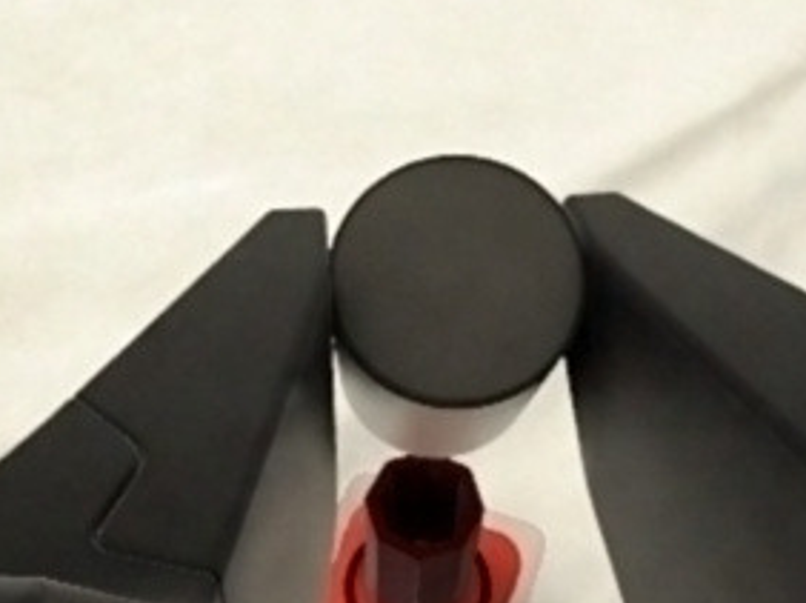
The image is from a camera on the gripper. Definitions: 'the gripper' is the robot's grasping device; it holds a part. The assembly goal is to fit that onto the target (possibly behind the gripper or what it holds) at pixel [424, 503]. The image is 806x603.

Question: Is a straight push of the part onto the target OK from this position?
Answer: No. Swing the part's top 16° away from the camera, pivoting on its lower end. Then guide it straight on.
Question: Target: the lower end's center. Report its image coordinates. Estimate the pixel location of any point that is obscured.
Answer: [437, 361]
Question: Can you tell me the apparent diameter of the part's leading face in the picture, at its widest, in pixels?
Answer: 197 px
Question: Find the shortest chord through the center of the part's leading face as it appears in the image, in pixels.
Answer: 191 px
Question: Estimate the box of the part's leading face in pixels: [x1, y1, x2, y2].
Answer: [339, 266, 535, 457]
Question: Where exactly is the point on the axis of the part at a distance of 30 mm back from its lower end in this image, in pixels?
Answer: [454, 291]
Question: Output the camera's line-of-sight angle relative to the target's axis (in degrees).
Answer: 20°
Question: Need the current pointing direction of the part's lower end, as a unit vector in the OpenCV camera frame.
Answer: [0.04, 0.41, 0.91]
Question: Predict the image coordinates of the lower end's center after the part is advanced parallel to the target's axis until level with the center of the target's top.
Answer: [426, 498]
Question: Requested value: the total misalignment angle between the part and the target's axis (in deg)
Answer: 16°
